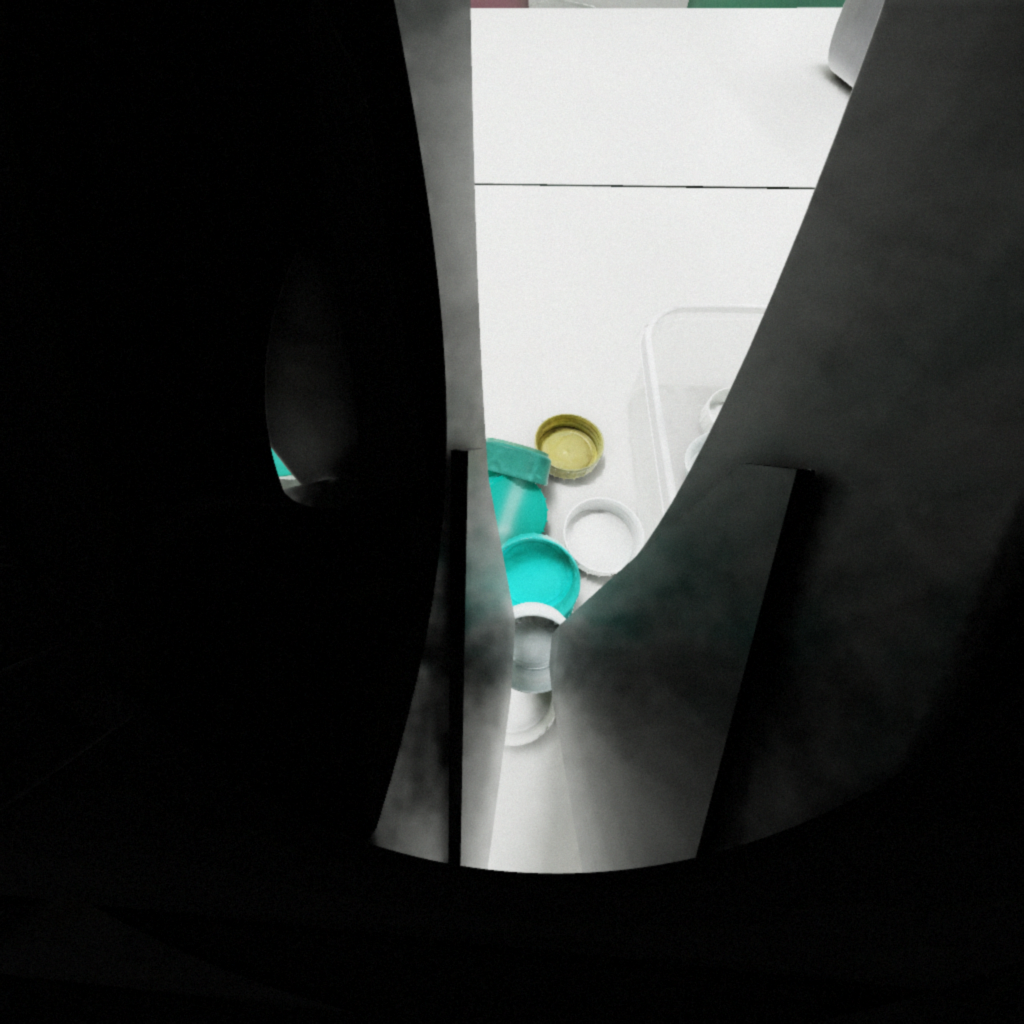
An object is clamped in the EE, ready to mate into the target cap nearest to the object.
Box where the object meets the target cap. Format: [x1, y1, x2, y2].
[380, 460, 620, 700]
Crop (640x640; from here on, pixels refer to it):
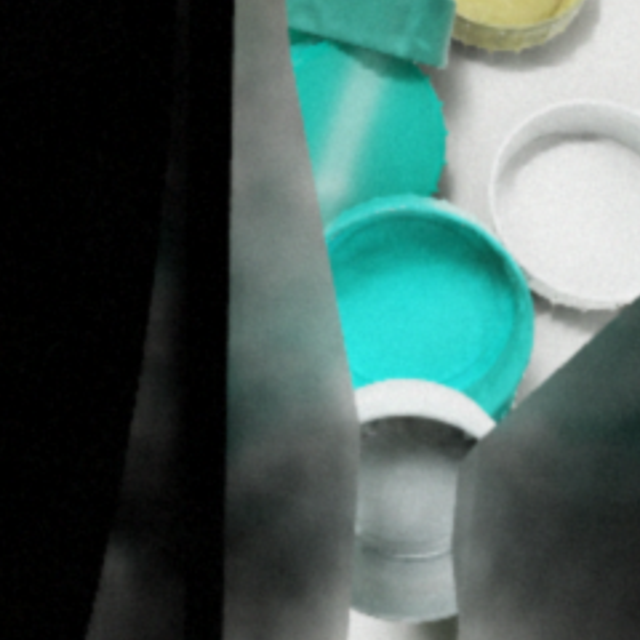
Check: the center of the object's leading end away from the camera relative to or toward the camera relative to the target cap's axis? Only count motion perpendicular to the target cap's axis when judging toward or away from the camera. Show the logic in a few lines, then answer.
Leading end at [406, 468], target cap at [406, 330]
Gap along the axis ≈ 29.5 mm
Pushed straight in, it lands at [407, 359]
Its miss has a component of 28.9 px away from the camera
Scale that way ≈ 5.76 px/mm
Offset = 28.9 / 5.76 = 5.0 mm
So: Away
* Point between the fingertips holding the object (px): [410, 498]
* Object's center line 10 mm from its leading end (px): [406, 519]
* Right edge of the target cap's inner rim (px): [530, 332]
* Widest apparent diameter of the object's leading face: 207 px
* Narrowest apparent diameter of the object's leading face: 184 px
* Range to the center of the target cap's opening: 13.8 cm
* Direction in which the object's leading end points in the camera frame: [0.07, -0.21, 0.98]
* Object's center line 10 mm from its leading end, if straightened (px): [406, 519]
